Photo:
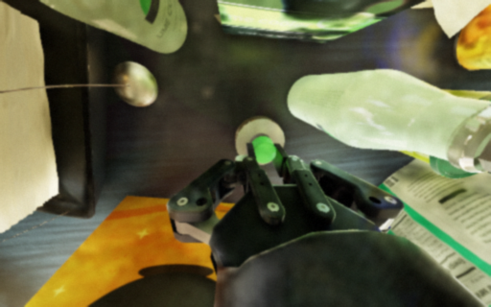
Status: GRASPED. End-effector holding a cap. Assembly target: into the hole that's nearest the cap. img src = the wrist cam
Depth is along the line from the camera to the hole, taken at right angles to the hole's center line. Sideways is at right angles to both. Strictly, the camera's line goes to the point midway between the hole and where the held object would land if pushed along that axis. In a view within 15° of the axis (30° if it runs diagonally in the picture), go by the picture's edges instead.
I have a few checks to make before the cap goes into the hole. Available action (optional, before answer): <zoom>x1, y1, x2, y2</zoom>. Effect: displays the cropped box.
<zoom>210, 100, 310, 200</zoom>
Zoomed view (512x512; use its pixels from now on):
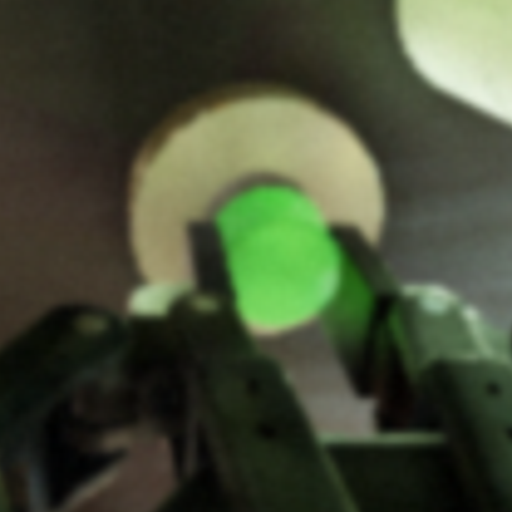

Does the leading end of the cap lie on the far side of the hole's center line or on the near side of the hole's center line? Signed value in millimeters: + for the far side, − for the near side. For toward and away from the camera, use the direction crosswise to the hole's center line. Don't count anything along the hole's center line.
-2

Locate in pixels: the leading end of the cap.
(265, 238)

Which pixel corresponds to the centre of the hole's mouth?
(258, 225)

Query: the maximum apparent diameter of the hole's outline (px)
113

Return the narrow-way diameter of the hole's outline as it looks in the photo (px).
102

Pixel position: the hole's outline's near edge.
(234, 177)

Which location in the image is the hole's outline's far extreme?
(279, 270)

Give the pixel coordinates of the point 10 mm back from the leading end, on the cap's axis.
(273, 258)

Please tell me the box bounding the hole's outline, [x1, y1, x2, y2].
[201, 171, 313, 276]

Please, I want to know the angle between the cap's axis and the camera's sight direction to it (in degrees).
27

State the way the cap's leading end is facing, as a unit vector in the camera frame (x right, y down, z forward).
[-0.08, -0.47, 0.88]

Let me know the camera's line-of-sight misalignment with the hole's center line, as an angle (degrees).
24

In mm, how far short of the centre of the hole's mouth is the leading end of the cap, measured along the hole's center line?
Hard to tell from this far: probably 0 to 16 mm. A closer look would settle it.

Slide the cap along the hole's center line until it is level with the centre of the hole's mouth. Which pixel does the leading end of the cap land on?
(256, 219)
